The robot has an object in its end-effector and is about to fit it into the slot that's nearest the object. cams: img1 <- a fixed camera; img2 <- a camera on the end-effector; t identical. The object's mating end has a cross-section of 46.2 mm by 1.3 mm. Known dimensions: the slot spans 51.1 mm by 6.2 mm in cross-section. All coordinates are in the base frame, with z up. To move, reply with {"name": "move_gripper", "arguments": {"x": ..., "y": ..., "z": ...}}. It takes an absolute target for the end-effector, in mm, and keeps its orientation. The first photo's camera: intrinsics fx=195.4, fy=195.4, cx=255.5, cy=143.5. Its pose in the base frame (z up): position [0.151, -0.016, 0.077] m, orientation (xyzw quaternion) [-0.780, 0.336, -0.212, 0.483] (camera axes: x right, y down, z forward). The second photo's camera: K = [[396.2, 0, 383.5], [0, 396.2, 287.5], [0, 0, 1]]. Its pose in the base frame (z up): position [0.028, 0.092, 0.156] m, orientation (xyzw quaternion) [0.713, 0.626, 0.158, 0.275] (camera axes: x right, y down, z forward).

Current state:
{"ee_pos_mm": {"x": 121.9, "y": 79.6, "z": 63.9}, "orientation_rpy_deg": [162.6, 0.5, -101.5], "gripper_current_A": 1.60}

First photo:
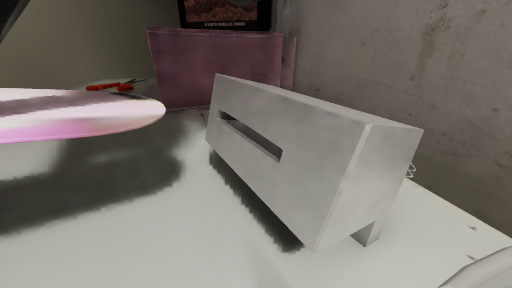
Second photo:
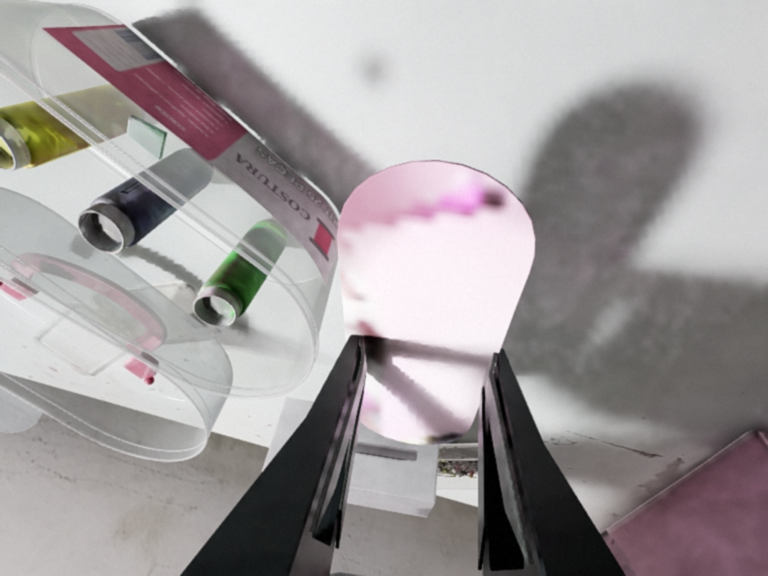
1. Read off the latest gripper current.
1.60 A

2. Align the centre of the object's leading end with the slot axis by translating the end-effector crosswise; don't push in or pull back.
{"name": "move_gripper", "arguments": {"x": 117.1, "y": 61.4, "z": 61.2}}
